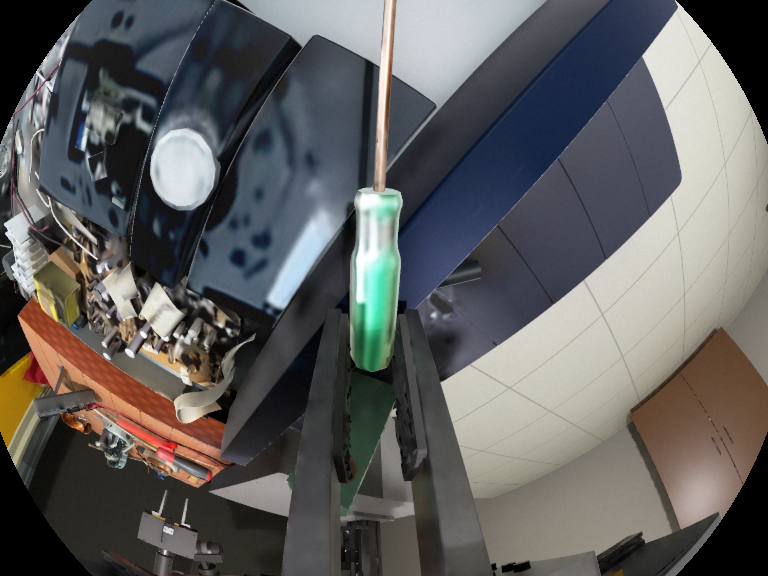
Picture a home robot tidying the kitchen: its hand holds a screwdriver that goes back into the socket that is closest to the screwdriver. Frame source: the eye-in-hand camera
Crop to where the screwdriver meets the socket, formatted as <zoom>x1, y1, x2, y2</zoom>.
<zoom>210, 196, 590, 576</zoom>
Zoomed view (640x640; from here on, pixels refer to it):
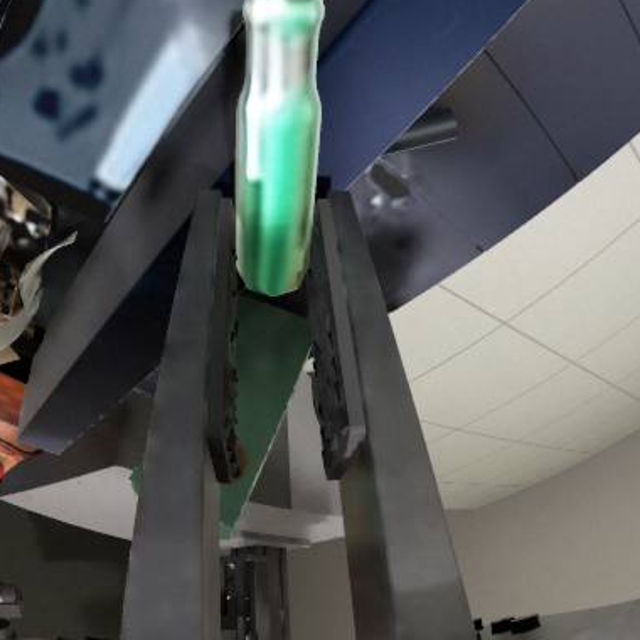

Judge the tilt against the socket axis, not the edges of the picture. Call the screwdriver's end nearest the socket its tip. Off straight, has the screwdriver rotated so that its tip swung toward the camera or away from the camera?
Toward the camera

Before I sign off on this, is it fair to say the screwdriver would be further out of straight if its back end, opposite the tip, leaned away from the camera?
Yes

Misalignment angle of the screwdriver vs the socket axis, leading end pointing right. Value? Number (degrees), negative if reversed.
+6

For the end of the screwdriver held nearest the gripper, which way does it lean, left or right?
left

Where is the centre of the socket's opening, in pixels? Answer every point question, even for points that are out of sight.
(221, 460)

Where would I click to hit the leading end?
(272, 275)

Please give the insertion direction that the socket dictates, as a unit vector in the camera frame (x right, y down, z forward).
[-0.15, 0.82, 0.55]

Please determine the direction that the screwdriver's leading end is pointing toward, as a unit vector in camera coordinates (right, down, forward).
[-0.05, 0.86, 0.50]

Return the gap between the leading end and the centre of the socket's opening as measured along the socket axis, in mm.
112.5 mm

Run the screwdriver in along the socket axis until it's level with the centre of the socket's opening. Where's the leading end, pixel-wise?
(236, 461)
